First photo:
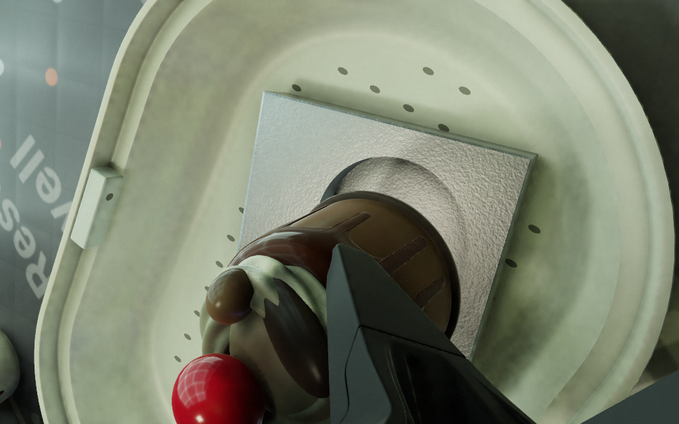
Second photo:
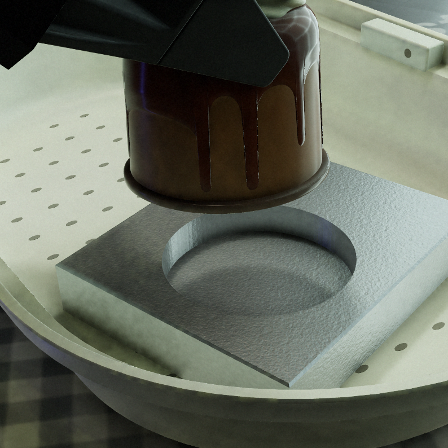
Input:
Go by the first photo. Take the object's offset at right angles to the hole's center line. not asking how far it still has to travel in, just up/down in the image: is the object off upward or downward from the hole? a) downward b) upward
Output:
a
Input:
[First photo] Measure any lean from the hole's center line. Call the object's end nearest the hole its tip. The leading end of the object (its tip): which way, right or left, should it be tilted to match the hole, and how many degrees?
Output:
Left, 6°
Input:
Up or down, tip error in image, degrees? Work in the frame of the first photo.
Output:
Up 3°
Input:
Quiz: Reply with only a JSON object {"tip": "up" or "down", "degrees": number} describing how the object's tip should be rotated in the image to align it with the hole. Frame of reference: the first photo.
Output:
{"tip": "down", "degrees": 3}
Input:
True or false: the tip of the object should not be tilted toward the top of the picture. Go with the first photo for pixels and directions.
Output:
True
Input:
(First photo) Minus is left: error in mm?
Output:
7 mm
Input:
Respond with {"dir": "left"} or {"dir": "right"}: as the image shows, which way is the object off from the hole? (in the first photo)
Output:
{"dir": "right"}
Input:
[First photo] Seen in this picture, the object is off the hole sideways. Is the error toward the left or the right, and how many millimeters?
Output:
Toward the right, 7 mm
